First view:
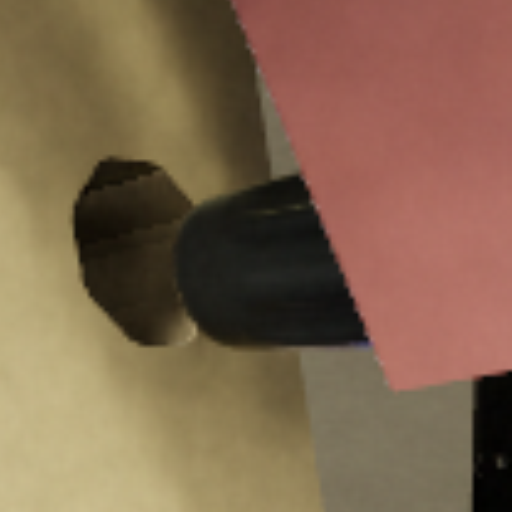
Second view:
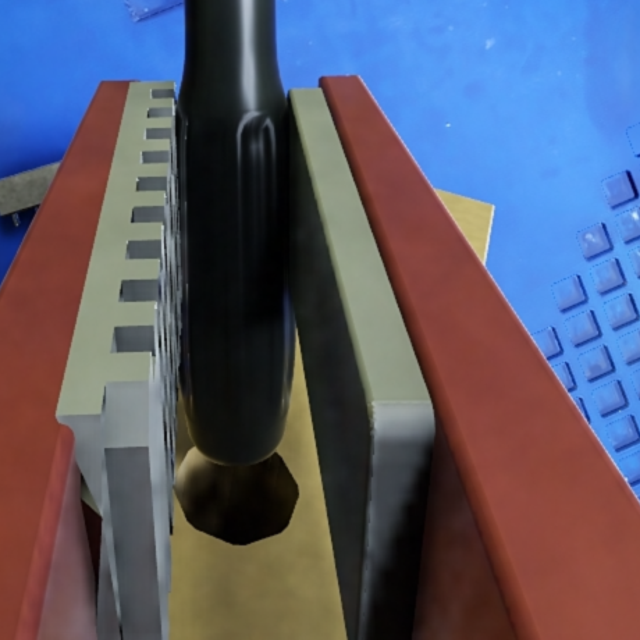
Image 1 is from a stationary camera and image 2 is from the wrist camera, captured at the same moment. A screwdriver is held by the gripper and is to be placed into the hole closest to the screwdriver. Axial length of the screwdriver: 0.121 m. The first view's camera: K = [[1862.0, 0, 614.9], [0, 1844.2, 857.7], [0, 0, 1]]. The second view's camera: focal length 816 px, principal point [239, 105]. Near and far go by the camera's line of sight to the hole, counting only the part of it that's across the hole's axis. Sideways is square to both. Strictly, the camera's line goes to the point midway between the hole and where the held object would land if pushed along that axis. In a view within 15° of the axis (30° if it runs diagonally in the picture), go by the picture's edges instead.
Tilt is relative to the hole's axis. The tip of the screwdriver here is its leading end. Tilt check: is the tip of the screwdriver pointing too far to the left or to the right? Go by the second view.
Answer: right
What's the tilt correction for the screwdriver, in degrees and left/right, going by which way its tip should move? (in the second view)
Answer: 9° left
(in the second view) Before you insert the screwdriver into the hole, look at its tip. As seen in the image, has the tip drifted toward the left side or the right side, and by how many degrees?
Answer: The right side, 9 degrees
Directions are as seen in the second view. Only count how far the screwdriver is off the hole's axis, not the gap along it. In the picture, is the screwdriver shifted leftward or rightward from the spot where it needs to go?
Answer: It's shifted leftward.
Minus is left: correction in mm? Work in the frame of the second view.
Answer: 1 mm
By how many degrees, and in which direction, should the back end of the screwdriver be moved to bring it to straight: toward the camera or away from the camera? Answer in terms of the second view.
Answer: 6°, toward the camera
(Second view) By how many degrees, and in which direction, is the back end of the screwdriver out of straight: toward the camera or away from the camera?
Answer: 6°, away from the camera
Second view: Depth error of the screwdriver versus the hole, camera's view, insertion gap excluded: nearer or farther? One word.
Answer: farther
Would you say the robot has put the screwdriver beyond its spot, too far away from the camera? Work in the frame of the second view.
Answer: Yes
